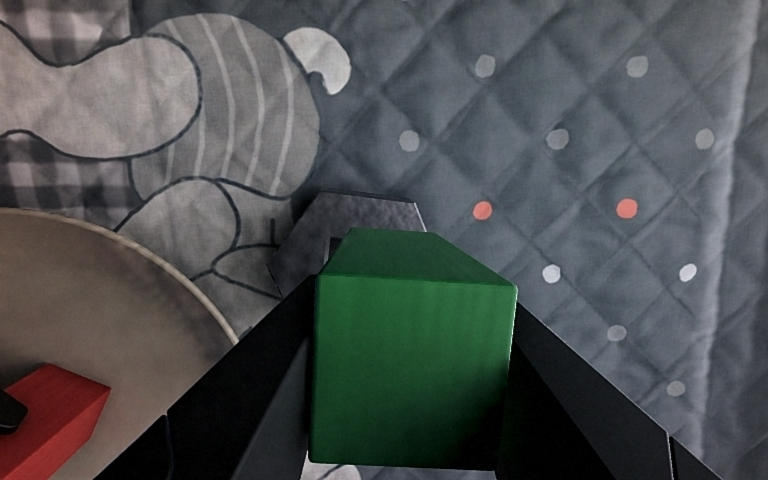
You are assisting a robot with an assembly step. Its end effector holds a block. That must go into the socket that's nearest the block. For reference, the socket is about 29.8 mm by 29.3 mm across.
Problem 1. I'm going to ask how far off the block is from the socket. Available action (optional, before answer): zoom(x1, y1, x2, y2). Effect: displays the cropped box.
zoom(210, 140, 540, 470)
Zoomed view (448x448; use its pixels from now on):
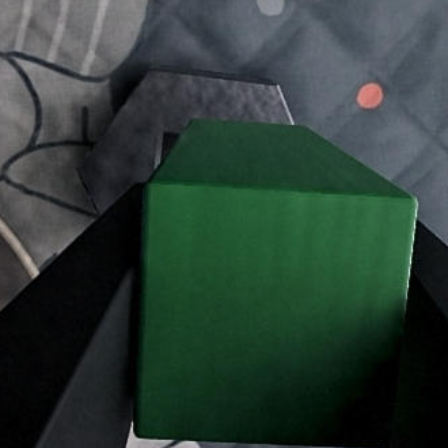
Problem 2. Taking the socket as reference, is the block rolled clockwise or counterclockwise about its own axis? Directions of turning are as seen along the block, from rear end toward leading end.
Counterclockwise
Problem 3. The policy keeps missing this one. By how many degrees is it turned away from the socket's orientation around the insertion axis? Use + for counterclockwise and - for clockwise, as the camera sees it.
3°
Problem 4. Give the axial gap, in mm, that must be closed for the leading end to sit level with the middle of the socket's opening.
31.7 mm
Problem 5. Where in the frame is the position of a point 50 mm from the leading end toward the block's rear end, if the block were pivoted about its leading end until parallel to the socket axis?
(265, 276)
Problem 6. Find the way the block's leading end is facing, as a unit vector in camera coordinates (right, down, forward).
[-0.02, -0.13, 0.99]
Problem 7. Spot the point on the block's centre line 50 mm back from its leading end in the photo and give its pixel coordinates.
(260, 258)
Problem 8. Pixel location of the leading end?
(245, 180)
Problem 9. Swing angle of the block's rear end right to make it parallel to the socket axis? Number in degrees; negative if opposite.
1
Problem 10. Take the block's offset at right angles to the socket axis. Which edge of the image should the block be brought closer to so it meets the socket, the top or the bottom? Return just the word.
bottom
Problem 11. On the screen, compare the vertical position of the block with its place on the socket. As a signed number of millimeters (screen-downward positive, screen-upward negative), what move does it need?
+9.9 mm
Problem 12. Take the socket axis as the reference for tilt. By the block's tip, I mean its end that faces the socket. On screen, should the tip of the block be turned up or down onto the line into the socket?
up
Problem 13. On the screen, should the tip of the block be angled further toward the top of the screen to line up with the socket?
Yes
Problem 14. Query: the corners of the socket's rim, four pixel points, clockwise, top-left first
(158, 130), (255, 142), (242, 235), (148, 224)
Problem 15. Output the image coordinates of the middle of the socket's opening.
(201, 184)
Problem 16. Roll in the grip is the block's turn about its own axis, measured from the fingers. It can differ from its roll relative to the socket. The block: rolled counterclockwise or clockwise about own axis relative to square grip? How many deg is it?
Clockwise, 1°
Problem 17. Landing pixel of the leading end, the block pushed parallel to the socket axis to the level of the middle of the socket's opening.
(239, 152)
